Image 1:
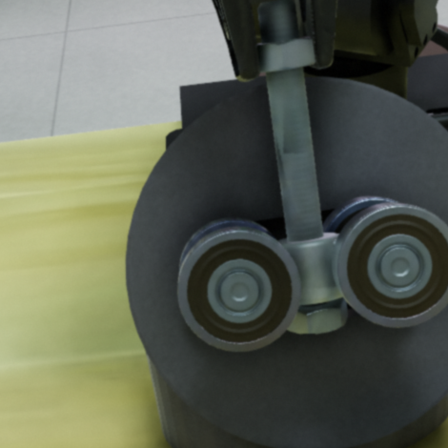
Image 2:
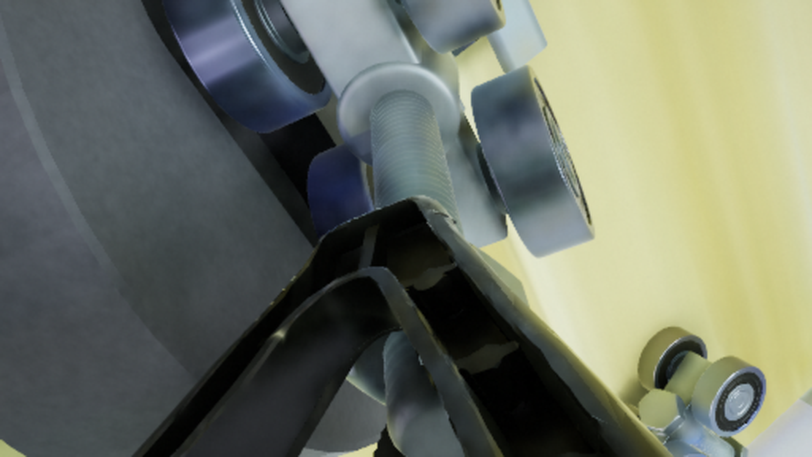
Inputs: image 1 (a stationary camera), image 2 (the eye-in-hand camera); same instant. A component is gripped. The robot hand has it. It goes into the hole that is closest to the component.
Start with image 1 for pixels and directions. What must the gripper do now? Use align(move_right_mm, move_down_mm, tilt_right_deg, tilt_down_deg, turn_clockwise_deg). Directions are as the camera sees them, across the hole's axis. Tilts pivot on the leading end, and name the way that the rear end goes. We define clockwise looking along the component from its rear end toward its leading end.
align(4.9, 2.9, 1, -1, 0)
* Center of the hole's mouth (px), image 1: [314, 267]
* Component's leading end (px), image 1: [300, 259]
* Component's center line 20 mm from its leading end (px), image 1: [307, 267]
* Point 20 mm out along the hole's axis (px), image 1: [324, 274]
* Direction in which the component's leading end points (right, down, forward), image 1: [0.01, -0.10, 0.99]
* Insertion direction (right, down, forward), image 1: [-0.02, -0.09, 1.00]
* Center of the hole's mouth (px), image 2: [277, 121]
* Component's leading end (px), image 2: [291, 145]
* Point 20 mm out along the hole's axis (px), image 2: [367, 78]
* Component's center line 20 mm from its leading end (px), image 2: [384, 105]
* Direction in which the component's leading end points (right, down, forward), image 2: [-0.89, 0.34, 0.29]
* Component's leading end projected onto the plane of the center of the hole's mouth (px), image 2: [286, 148]
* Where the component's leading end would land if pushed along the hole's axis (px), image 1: [299, 258]
